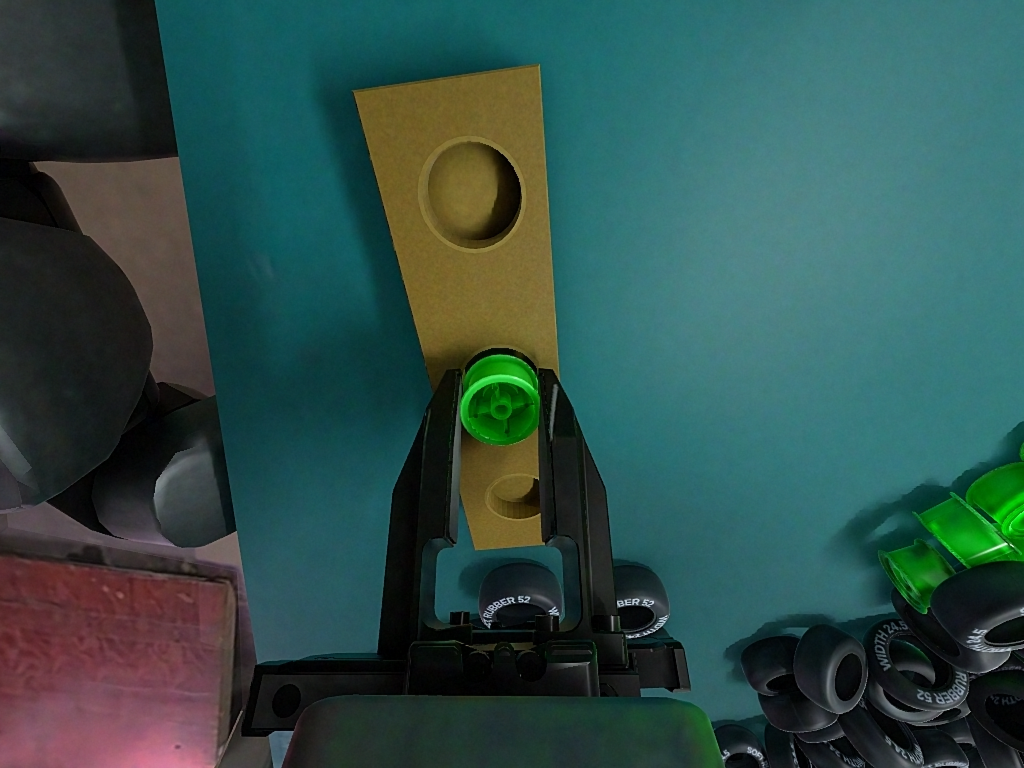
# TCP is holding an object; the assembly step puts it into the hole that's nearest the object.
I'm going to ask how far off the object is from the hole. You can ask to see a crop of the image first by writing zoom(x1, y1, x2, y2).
zoom(420, 300, 570, 450)
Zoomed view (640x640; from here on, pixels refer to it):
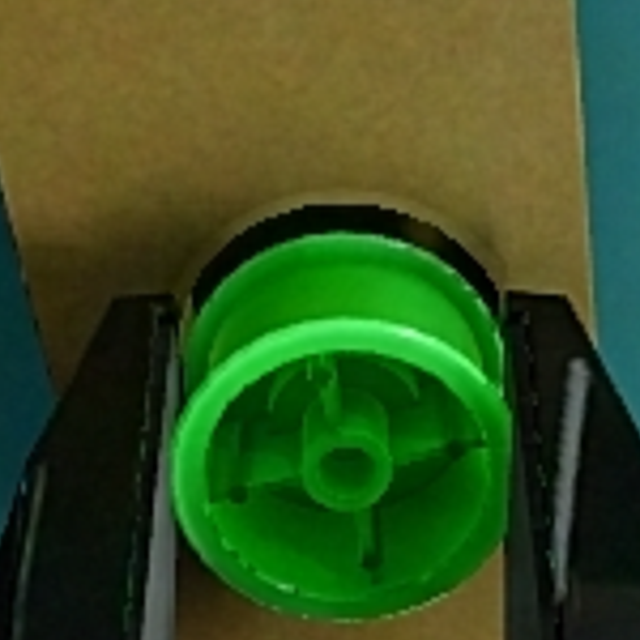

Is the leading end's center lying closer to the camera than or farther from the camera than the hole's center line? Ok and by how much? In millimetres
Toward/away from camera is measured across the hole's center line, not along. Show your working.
Leading end at x=344, y=377, hole at x=344, y=348
Gap along the axis ≈ 1.4 mm
Pushed straight in, it lands at x=344, y=367
Its miss has a component of 19.1 px farther from the camera
Scale that way ≈ 10.1 px/mm
Offset = 19.1 / 10.1 = 1.9 mm
Answer: Farther, 1.9 mm

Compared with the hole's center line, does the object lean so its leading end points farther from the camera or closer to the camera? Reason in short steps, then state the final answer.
If it were straight, the object would be seen about 34° from end-on
It's seen about 29° from end-on
Its back end leans 34 - 29 = 5° closer to the camera, so its leading end points farther from the camera
Answer: Farther

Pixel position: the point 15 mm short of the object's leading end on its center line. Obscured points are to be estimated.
x=346, y=472

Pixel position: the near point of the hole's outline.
x=347, y=203

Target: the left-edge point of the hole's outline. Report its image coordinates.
x=179, y=345

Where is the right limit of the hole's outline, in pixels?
x=509, y=352

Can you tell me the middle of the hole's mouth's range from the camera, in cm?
14.7 cm

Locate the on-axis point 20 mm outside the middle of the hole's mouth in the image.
x=341, y=497

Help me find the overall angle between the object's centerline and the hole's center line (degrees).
5 degrees
